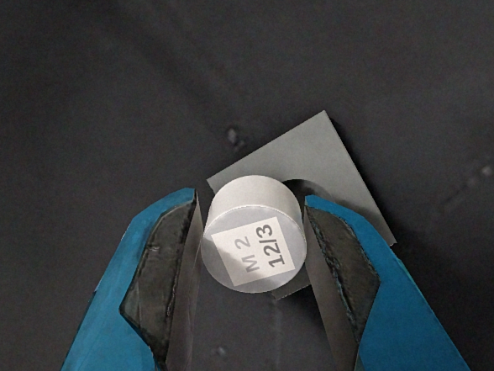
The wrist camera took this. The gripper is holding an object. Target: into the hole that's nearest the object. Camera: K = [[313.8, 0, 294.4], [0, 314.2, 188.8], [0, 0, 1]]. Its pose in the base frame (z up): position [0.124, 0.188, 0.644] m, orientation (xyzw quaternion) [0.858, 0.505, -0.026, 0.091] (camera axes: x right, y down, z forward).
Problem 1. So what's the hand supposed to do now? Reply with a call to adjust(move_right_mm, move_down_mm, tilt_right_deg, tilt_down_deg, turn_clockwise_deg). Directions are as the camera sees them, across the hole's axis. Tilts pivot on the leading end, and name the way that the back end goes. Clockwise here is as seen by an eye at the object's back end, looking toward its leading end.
adjust(16.5, 5.9, -14, -16, 0)
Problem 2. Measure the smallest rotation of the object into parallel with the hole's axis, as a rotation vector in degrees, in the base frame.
[4, -21, 0]
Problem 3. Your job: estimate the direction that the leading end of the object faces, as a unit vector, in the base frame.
[-0.36, -0.07, -0.93]
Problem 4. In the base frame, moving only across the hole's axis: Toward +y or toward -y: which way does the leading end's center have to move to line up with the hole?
+y
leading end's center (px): (255, 217)
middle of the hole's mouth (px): (297, 221)
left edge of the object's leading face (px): (209, 221)
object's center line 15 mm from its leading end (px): (255, 235)
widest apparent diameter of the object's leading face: 91 px
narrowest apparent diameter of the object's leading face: 80 px
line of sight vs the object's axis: 29 deg
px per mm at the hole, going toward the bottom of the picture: 1.9
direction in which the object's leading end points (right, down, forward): [-0.10, -0.40, 0.91]
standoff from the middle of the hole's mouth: 19.1 mm
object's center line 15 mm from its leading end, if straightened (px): (246, 225)
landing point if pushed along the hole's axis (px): (265, 209)
